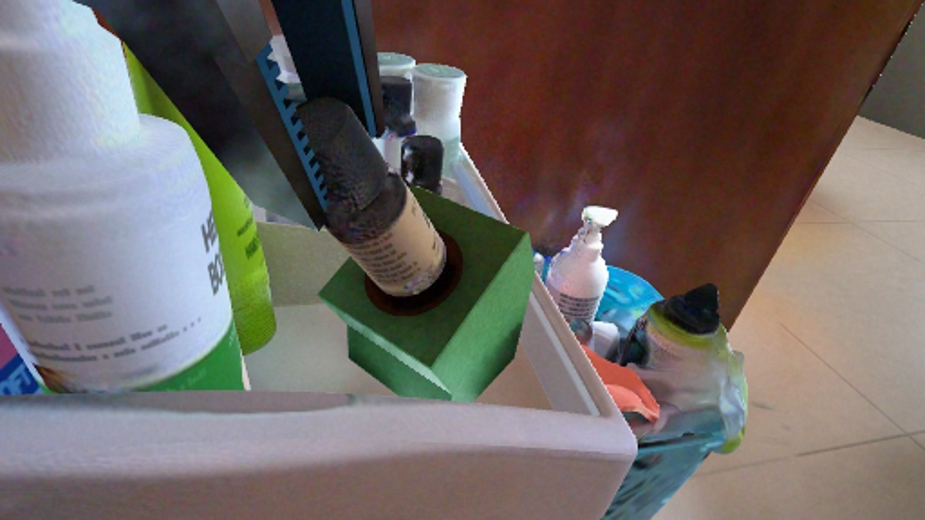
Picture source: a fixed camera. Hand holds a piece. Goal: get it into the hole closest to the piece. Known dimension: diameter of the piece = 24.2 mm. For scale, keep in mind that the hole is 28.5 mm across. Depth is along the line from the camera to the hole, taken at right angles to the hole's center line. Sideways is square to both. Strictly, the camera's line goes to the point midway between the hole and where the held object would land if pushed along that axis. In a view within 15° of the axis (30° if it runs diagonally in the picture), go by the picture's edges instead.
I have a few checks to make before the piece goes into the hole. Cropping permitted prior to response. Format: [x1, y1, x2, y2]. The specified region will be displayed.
[280, 80, 560, 360]
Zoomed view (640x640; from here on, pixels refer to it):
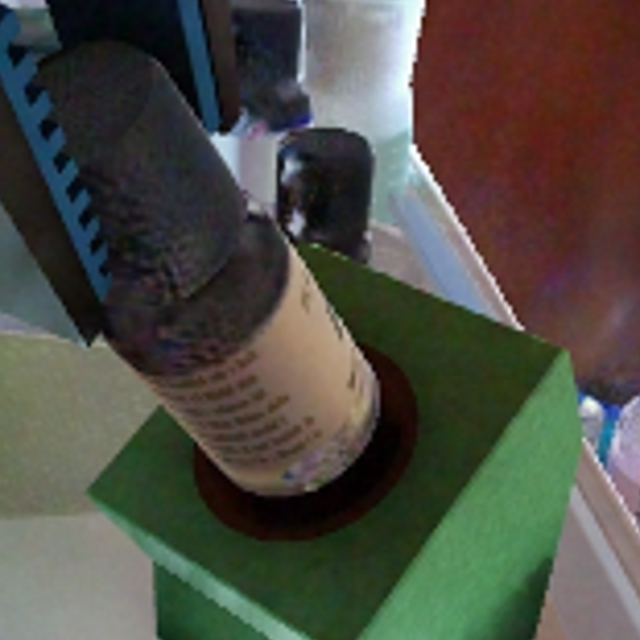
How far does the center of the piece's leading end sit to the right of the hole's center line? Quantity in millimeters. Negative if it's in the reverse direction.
0
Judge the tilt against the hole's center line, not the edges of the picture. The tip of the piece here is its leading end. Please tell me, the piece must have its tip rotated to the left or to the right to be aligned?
To the left.
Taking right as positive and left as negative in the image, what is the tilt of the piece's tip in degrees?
4°
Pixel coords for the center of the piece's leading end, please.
[299, 421]
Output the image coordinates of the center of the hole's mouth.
[303, 434]
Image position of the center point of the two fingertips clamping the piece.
[96, 190]
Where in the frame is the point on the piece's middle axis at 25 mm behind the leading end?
[218, 316]
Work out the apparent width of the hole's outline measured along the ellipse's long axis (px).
206 px
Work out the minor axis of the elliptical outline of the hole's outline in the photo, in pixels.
164 px
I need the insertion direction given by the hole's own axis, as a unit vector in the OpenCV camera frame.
[0.23, 0.53, 0.82]
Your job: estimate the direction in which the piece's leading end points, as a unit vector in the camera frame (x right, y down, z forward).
[0.29, 0.50, 0.81]
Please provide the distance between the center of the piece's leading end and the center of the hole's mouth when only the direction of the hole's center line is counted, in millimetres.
3 mm
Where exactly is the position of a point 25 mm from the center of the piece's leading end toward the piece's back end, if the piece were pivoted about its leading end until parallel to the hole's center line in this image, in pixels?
[232, 311]
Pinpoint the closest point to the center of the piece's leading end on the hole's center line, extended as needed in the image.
[296, 422]
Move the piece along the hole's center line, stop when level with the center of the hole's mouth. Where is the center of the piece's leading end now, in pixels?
[306, 433]
